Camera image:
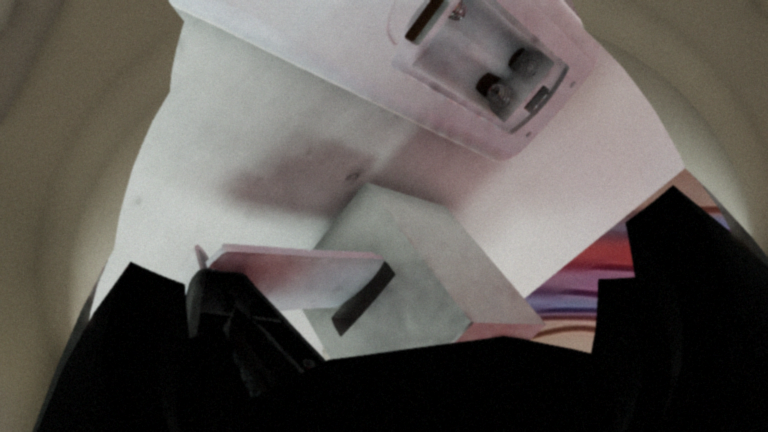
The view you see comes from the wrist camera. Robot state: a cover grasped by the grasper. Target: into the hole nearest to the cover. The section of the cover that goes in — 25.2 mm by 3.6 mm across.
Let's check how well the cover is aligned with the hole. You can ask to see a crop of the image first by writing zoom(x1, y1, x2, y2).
zoom(130, 90, 460, 420)
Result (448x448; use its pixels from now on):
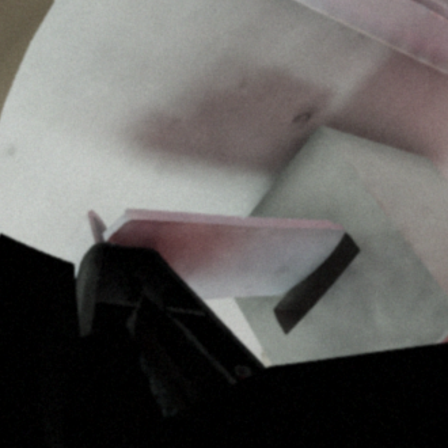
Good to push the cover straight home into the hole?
No. Tilt the cover's tail end 3.7 degrees toward the top of the picture, pivoting on its leading end. Roll it 6.4 degrees anticlockwise, as seen from its tail end. Move the cover 5.4 mm toward the bottom of the picture and 2.0 mm away from the viewer. Then push it straight in.
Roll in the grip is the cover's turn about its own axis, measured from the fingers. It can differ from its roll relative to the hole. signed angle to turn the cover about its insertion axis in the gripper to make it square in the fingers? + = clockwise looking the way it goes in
-4.7°
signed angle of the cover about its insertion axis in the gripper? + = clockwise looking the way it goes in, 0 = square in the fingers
+4.7°
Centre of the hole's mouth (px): (314, 282)
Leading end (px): (318, 260)
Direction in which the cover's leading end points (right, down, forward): [0.63, 0.09, 0.77]
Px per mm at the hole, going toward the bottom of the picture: 4.3
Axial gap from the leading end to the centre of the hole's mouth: 1.6 mm
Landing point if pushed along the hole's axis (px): (323, 260)
